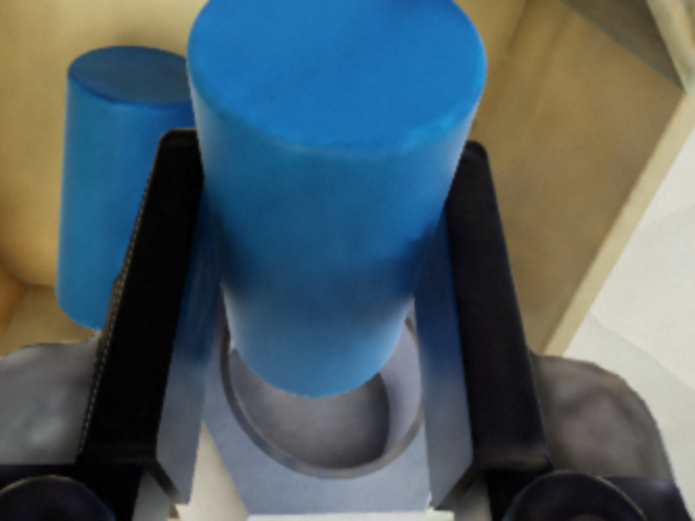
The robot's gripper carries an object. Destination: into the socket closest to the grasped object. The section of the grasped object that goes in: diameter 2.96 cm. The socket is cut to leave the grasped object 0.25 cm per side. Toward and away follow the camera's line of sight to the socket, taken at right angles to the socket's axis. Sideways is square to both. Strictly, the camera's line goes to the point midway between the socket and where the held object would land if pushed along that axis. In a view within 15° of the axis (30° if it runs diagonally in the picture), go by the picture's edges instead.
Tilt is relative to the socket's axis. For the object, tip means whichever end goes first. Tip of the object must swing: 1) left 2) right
1
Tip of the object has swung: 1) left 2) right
2
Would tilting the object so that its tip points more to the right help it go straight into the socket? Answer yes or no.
no
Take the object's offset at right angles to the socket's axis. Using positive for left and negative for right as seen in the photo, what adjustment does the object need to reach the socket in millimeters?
-5.8 mm
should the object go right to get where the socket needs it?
yes
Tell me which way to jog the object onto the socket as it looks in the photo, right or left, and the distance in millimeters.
Right, 5.8 millimeters
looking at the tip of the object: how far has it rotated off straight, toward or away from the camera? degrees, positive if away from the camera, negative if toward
+9.4°
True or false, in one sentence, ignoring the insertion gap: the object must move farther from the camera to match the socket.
False, it must not move farther from the camera.
